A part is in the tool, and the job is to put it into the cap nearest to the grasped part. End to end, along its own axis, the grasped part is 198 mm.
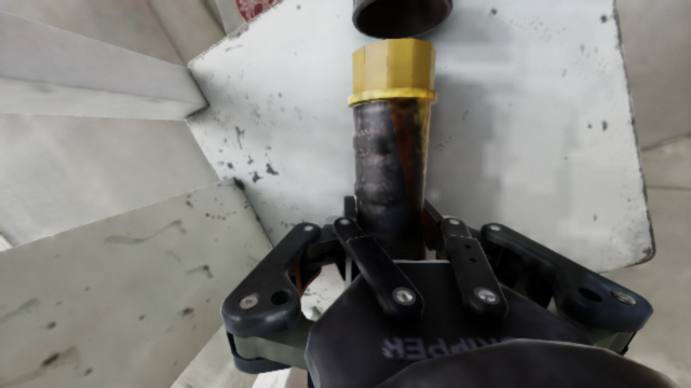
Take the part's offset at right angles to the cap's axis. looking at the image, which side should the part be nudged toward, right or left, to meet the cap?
right
